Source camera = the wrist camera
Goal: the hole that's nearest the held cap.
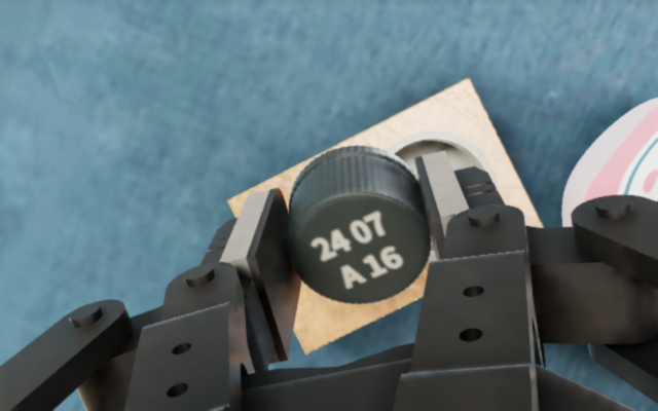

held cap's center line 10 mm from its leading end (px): [358, 229]
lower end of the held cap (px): [356, 204]
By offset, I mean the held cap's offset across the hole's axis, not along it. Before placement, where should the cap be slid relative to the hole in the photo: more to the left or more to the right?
It should be slid more to the right.
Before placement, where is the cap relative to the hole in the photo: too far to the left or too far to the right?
It's too far to the left.
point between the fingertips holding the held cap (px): [356, 223]
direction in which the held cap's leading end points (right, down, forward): [0.00, -0.53, 0.85]
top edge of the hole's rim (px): [433, 138]
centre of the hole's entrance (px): [432, 197]
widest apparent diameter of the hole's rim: 117 px
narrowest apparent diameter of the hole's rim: 115 px
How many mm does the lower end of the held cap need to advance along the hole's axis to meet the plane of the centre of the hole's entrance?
Hard to tell from nearly end-on: probably 35 to 57 mm. A side view would settle it.
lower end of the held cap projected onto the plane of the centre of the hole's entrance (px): [356, 197]
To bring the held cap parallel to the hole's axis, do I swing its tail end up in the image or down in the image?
up
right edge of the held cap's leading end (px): [424, 203]
